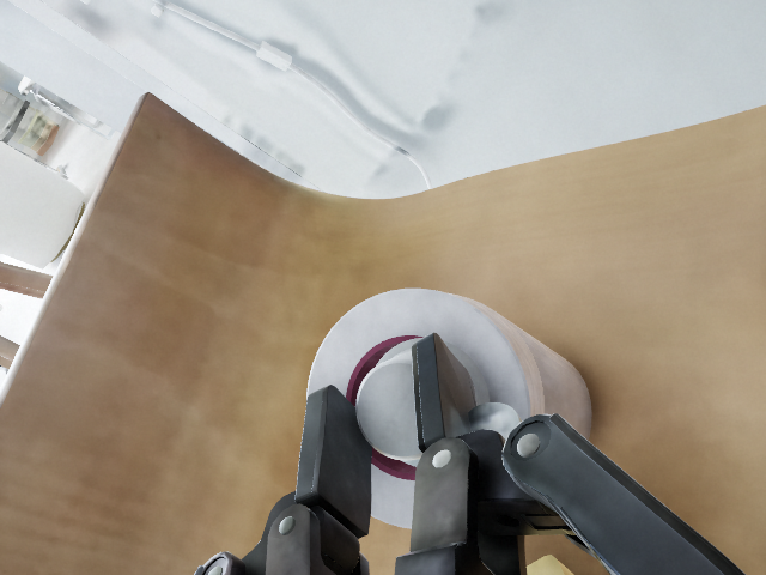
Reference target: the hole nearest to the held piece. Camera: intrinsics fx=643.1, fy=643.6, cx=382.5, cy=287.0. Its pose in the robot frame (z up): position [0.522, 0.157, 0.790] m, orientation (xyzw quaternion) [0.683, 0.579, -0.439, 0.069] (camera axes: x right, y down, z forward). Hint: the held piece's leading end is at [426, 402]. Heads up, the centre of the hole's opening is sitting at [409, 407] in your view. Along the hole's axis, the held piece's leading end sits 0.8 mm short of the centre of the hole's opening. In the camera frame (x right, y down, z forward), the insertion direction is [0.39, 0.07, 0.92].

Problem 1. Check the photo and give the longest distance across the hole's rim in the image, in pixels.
133
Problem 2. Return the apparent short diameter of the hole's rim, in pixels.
121
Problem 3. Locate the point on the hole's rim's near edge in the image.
[470, 389]
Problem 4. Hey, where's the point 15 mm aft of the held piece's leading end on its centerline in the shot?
[409, 406]
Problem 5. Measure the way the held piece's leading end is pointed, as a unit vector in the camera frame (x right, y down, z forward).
[0.38, 0.08, 0.92]
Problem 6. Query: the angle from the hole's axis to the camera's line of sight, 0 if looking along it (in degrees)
21
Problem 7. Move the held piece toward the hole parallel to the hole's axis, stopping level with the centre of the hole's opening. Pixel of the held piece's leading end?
[427, 402]
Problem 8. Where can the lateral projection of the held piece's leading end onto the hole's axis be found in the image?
[409, 407]
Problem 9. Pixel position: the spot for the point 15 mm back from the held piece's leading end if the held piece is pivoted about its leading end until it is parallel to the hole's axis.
[409, 407]
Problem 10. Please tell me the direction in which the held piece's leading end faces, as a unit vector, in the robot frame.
[-0.43, -0.31, -0.85]
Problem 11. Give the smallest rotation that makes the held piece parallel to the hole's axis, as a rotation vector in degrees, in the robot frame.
[1, 0, 0]
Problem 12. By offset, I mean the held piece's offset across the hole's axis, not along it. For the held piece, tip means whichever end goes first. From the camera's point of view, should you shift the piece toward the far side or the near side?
The far side
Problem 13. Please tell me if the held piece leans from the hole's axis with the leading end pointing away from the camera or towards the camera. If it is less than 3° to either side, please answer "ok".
ok
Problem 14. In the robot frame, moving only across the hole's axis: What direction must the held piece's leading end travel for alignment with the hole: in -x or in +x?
+x
